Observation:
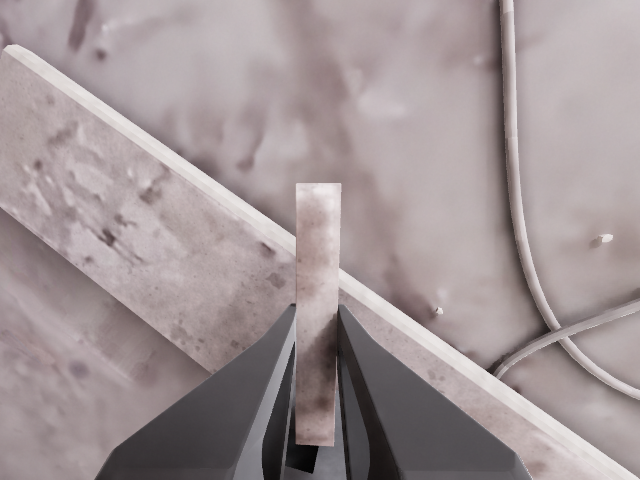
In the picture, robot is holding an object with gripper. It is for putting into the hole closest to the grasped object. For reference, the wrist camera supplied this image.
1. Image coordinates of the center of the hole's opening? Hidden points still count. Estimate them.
[297, 448]
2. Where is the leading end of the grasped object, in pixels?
[315, 430]
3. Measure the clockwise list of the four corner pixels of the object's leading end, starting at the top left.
[299, 415], [333, 417], [334, 447], [295, 445]
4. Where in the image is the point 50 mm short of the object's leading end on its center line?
[317, 324]
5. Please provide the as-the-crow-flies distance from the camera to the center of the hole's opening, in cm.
15.3 cm
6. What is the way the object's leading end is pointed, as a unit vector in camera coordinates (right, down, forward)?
[-0.02, 0.99, 0.17]
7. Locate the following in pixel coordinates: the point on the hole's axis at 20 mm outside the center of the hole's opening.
[302, 411]
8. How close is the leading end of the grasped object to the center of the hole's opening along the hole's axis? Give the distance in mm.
8.1 mm
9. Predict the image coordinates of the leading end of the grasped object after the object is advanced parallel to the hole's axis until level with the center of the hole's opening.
[313, 445]
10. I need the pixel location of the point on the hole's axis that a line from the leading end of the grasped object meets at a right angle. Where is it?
[299, 433]
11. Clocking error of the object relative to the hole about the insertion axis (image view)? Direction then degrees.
CCW 9 deg
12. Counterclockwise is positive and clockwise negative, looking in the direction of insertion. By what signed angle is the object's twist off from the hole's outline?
+9°
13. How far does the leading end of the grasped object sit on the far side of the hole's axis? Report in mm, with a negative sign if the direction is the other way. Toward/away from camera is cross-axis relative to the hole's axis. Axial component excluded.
+2.8
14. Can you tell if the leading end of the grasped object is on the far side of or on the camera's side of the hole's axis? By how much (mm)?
Far side, 2.8 mm
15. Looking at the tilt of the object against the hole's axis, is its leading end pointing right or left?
Right
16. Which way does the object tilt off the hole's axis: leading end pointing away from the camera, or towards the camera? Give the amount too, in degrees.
Towards, 4 degrees
